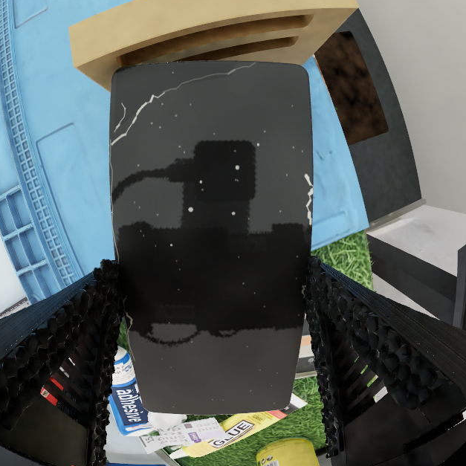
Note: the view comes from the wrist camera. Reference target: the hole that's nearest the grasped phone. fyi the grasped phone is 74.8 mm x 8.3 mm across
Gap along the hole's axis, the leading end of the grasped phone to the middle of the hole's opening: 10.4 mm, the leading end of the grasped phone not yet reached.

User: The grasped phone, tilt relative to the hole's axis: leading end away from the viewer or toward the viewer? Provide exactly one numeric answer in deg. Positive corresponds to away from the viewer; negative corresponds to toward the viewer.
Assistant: 3
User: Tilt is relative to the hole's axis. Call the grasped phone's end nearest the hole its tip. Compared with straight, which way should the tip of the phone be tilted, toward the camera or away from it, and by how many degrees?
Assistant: Toward the camera, 3°
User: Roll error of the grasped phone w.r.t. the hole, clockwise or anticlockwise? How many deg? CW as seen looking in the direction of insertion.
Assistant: 0°
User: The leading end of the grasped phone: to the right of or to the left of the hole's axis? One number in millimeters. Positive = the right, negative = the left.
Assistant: -6.2
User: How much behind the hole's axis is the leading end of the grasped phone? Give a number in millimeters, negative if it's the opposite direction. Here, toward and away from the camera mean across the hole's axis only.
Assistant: 1.3
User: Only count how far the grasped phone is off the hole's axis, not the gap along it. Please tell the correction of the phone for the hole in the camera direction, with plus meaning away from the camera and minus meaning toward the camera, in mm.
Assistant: -1.3 mm
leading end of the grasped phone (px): (210, 63)
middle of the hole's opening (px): (218, 34)
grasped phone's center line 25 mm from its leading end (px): (210, 127)
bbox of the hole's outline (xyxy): [113, 14, 316, 68]
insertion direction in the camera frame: [-0.27, -0.96, -0.12]
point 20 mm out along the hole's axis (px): (232, 80)
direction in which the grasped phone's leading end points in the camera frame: [-0.01, -1.00, -0.10]
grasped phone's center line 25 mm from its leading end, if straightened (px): (228, 125)
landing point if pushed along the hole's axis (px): (202, 40)
